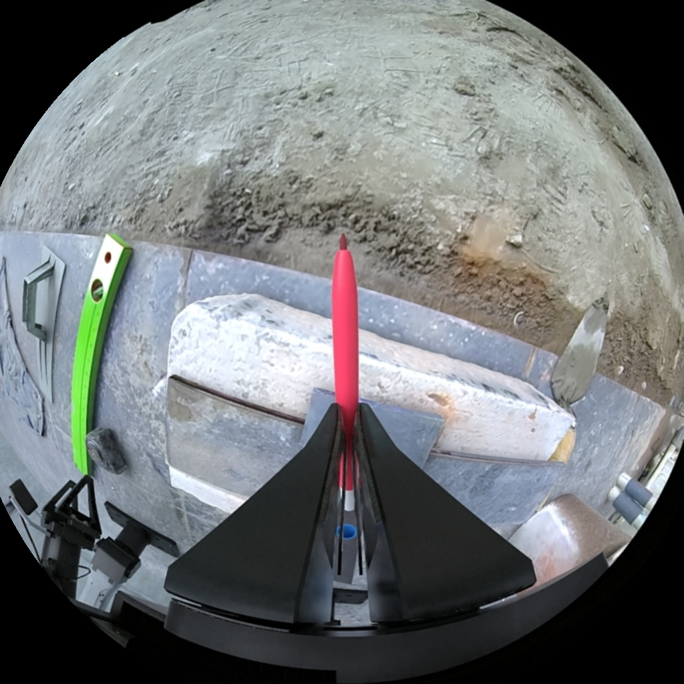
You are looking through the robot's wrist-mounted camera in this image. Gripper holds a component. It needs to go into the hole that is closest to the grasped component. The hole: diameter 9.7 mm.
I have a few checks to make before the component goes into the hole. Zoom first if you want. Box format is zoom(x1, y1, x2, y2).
zoom(290, 470, 390, 570)
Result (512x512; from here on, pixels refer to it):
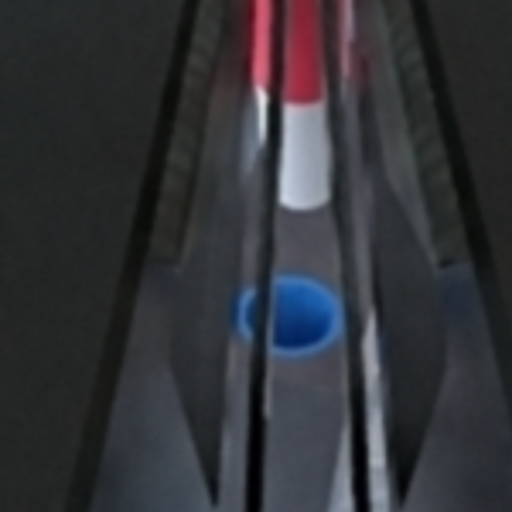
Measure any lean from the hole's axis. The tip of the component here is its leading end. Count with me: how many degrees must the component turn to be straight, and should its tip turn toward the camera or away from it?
8 degrees, toward the camera.
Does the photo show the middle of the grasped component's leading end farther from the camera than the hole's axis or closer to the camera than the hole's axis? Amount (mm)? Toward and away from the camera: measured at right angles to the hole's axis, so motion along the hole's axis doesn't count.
5.8 mm farther
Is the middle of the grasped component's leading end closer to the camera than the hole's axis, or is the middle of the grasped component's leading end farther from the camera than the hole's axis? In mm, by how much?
5.8 mm farther
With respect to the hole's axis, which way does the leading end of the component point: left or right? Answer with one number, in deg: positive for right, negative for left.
3
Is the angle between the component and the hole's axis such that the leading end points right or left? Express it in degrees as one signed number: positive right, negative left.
3
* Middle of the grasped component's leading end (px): (302, 184)
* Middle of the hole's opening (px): (289, 315)
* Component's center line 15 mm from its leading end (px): (301, 102)
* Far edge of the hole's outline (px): (293, 283)
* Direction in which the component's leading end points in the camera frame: [0.03, 0.94, 0.33]
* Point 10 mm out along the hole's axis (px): (295, 263)
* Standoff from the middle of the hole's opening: 17.0 mm
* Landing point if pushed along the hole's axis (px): (293, 277)
